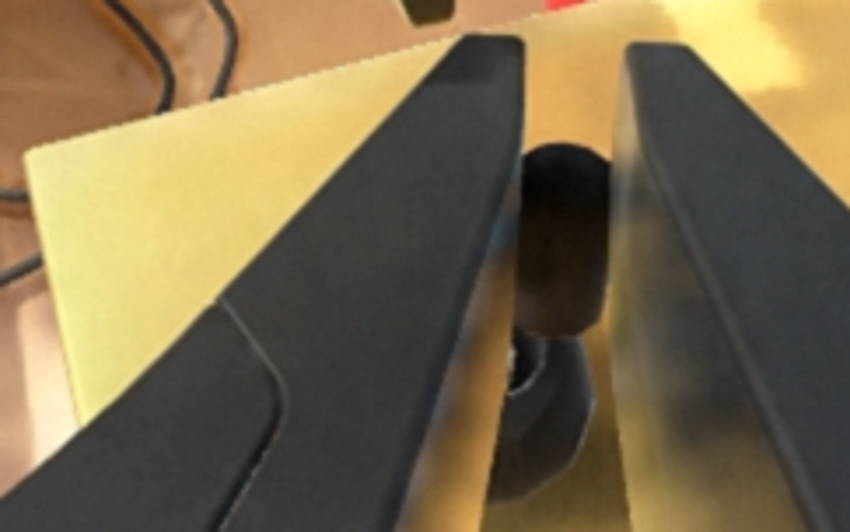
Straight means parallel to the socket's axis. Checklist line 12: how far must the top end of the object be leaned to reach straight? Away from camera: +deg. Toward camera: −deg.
-11°
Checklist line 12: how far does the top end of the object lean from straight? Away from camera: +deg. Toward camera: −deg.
11°
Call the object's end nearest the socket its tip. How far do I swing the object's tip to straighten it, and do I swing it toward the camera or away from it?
11°, away from the camera
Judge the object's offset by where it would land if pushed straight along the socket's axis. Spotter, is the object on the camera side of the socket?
No
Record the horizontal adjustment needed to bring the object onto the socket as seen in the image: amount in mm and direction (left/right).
5.0 mm left
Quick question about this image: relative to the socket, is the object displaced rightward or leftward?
It's displaced rightward.
